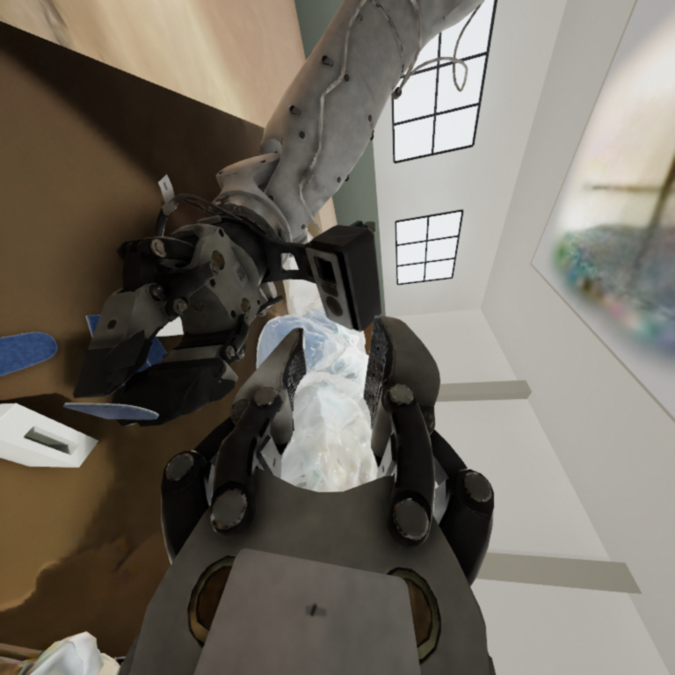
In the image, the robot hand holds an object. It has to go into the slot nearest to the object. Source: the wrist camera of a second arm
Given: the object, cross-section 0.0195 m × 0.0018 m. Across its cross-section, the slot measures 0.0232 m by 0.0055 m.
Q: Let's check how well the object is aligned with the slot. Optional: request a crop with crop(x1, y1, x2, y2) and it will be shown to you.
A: crop(0, 250, 250, 500)
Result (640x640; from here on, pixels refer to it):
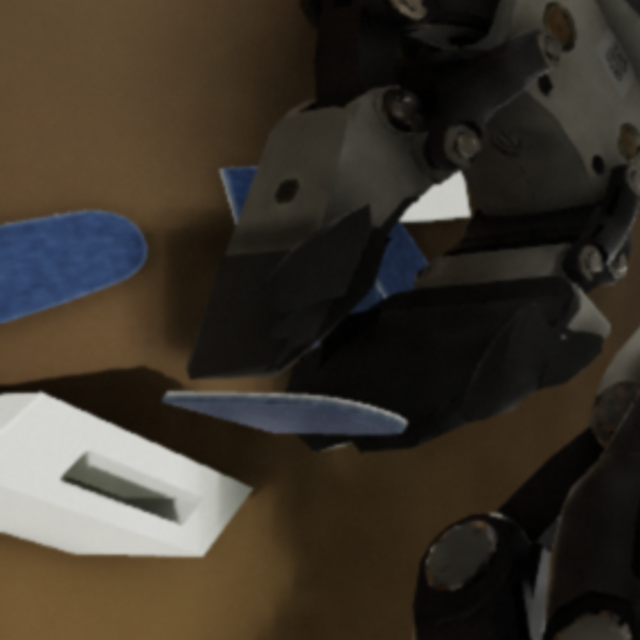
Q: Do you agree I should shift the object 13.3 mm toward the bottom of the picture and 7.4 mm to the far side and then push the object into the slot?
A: No. Tilt the object's rear end 2.3 deg toward the top of the picture, pivoting on its leading end. Roll it 10.9 deg clockwise, as seen from its rear end. Then make that move, and slide it straight in.
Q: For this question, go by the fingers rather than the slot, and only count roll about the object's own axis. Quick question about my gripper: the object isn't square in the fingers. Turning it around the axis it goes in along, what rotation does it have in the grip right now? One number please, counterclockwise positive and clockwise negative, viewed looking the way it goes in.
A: 11.4°
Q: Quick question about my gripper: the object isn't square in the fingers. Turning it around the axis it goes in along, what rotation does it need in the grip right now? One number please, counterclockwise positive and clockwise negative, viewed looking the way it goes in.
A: -11.4°
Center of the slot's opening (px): (137, 489)
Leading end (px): (223, 413)
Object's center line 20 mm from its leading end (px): (308, 415)
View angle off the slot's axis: 31.1 deg
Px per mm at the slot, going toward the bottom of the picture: 5.9
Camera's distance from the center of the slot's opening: 19.3 cm
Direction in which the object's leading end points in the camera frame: [-0.97, 0.05, 0.22]
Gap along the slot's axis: 26.7 mm
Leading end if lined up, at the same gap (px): (246, 489)
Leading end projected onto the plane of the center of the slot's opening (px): (112, 417)
